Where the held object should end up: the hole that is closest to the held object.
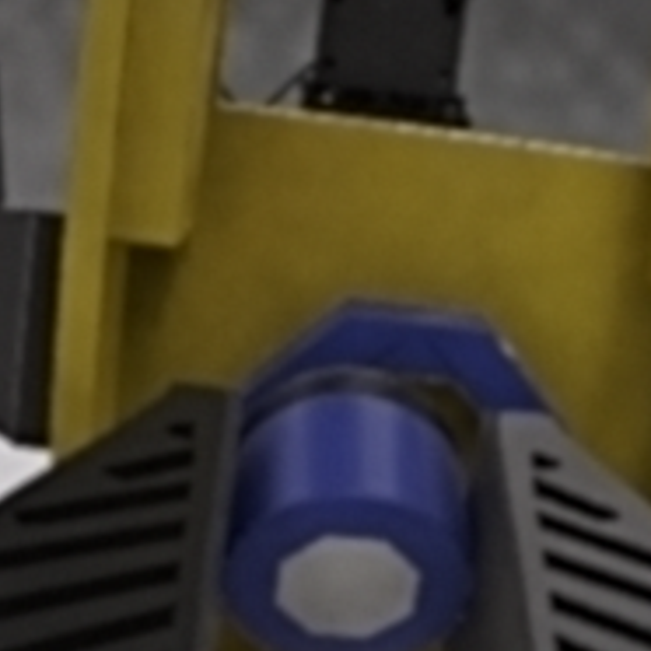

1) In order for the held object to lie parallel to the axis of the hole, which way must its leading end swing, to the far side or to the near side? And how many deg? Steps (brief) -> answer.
If it were straight, the held object would be seen about 19° from end-on
It's seen about 39° from end-on
Its rear end leans 39 - 19 = 20° to the far side, so its leading end points to the near side
So: Far side, 20°
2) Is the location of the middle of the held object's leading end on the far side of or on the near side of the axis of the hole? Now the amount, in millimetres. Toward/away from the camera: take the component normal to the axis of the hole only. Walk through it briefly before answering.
Leading end at (345, 447), hole at (395, 483)
Gap along the axis ≈ 10.3 mm
Pushed straight in, it lands at (343, 416)
Its miss has a component of 72.3 px to the near side
Scale that way ≈ 8.86 px/mm
Offset = 72.3 / 8.86 = 8.2 mm
So: Near side, 8.2 mm
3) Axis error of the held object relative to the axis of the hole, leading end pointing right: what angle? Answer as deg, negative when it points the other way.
+2
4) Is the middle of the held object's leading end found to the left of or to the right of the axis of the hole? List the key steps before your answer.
Leading end at (345, 447), hole at (395, 483)
Gap along the axis ≈ 10.3 mm
Pushed straight in, it lands at (343, 416)
Its miss has a component of 45.2 px left
Scale that way ≈ 9.38 px/mm
Offset = 45.2 / 9.38 = 4.8 mm
So: Left
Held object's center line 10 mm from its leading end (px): (346, 516)
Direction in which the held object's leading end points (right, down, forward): [-0.05, -0.60, 0.80]
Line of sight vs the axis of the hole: 21°
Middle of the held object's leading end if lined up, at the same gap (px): (400, 519)
